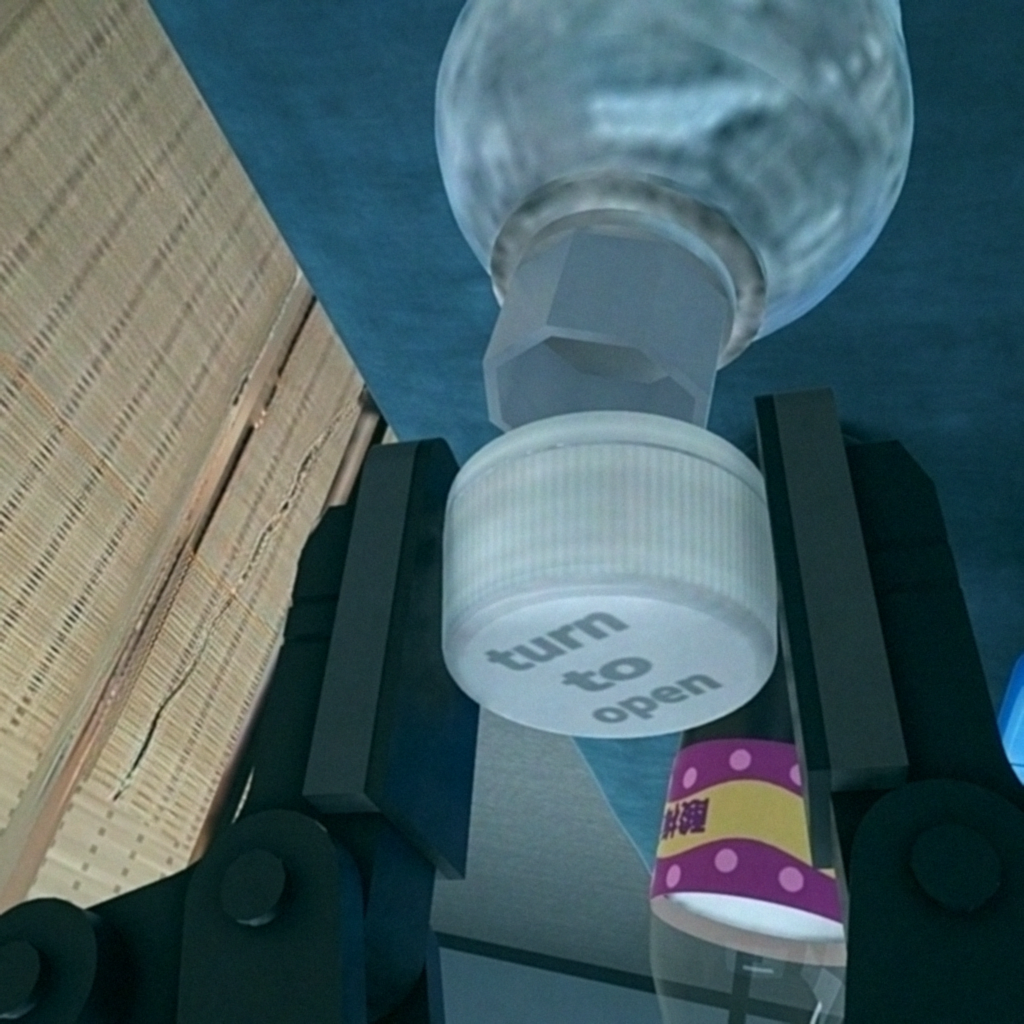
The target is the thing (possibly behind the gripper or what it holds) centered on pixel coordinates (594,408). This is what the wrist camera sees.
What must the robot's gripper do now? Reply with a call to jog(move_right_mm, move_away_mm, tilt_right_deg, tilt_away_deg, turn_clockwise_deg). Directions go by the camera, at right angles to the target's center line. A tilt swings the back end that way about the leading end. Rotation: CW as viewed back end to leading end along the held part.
jog(-3.9, 2.7, -11, 5, 0)
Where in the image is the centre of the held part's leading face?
(606,517)
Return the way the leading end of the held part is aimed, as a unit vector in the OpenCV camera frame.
[0.06, -0.80, 0.60]
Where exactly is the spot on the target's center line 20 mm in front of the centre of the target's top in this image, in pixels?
(552,566)
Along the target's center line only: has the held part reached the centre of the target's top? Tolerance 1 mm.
no
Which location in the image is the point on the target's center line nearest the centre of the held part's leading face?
(564,521)
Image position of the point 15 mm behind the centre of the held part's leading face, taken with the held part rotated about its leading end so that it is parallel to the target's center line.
(574,655)
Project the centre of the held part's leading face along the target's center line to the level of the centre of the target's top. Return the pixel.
(634,401)
